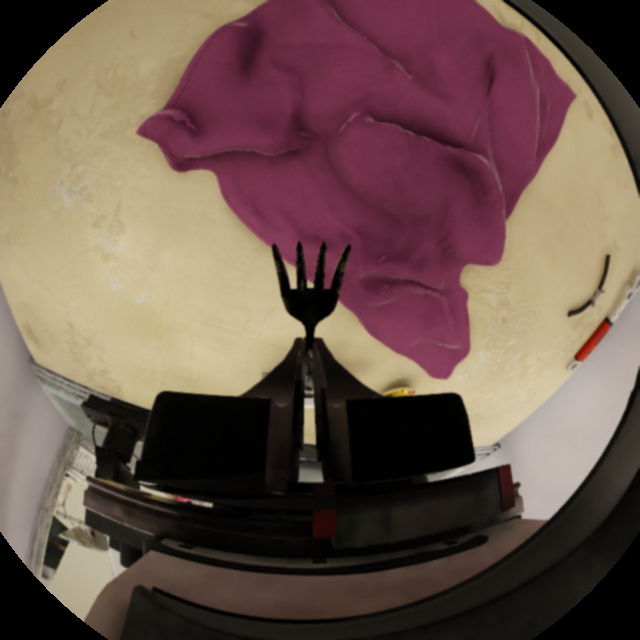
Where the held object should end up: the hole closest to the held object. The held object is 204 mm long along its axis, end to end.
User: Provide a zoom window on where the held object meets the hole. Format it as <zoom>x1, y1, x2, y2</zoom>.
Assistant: <zoom>260, 340, 360, 440</zoom>
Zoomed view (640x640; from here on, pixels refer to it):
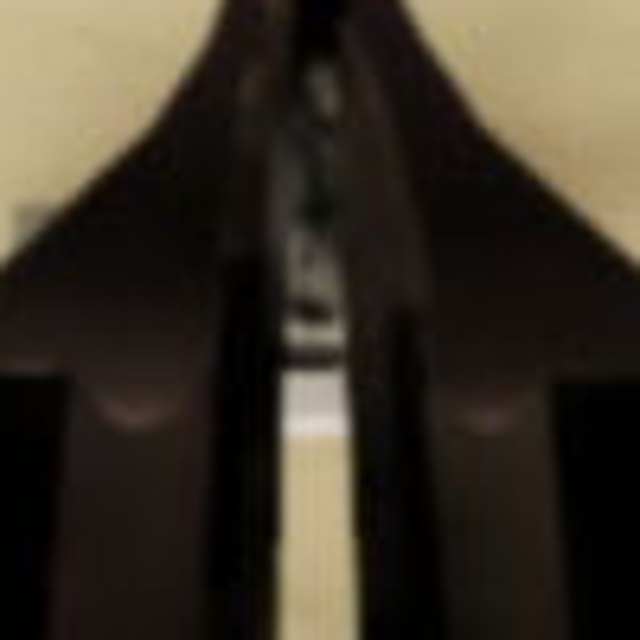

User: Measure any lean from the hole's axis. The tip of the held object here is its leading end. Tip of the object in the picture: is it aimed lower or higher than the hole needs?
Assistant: lower

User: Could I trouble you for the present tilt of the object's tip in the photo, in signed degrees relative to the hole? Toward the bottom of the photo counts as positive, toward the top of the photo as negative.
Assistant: +4°

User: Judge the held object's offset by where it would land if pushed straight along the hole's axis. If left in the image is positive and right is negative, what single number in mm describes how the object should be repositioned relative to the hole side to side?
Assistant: +1.7 mm

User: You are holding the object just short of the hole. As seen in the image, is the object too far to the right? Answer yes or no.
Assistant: Yes

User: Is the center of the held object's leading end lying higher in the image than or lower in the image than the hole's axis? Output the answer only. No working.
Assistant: higher

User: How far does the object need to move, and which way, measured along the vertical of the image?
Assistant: 4.8 mm toward the bottom
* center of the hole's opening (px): (305, 356)
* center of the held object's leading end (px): (317, 325)
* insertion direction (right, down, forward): [-0.05, 0.40, 0.92]
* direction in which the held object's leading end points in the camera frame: [-0.04, 0.46, 0.89]

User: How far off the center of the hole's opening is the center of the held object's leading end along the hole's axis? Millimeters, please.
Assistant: Unclear from nearly end-on: probably 0 to 14 mm. A look from the side would help.
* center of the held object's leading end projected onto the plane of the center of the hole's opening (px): (317, 325)
